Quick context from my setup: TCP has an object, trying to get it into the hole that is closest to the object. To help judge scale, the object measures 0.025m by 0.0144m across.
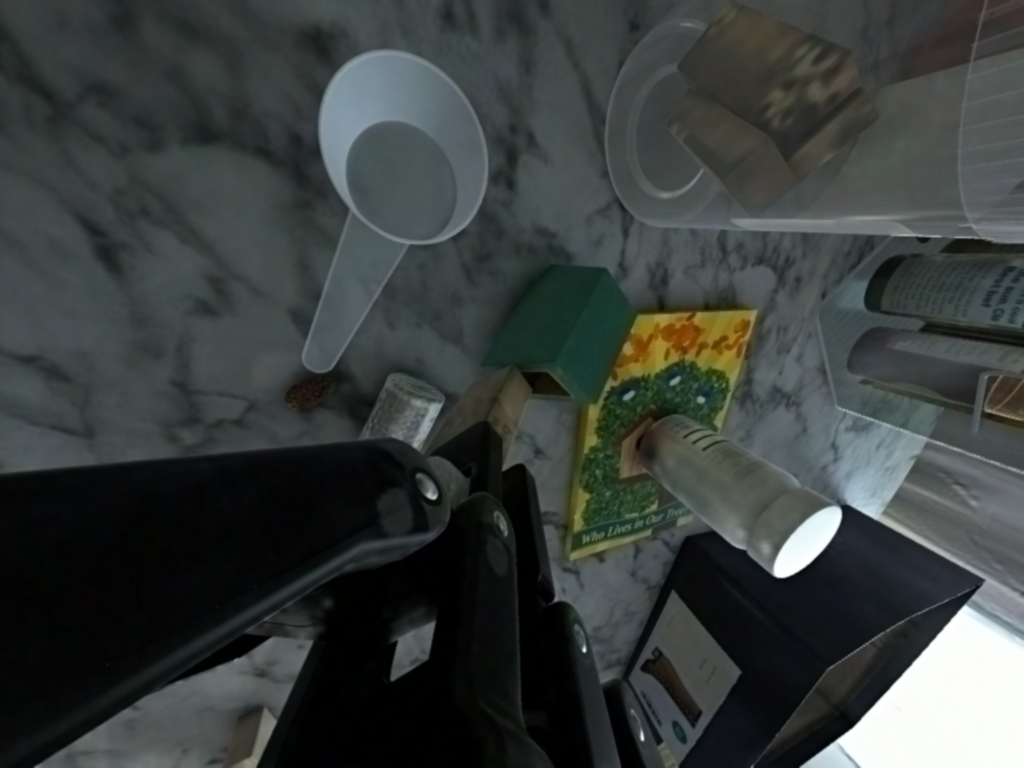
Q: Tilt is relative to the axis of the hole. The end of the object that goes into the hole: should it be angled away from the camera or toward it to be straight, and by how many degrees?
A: Toward the camera, 32°

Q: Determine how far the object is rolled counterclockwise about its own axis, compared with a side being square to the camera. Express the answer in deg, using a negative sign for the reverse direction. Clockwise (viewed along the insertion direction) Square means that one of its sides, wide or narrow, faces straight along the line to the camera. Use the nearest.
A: -32

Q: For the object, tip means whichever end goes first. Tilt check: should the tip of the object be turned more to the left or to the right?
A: right

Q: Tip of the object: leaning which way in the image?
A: Left

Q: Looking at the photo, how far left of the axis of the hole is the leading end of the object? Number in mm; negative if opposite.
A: 13

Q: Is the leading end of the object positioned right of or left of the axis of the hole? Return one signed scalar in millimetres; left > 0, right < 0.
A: 13
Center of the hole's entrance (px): [537, 383]
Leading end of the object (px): [500, 386]
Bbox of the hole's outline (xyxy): [505, 371, 572, 396]
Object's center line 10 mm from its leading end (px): [492, 401]
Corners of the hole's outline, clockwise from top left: [505, 372], [547, 371], [572, 396], [528, 393]
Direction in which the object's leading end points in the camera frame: [0.27, -0.57, 0.78]
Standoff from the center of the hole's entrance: 9 mm
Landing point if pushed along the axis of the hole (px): [509, 370]
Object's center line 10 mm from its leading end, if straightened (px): [488, 406]
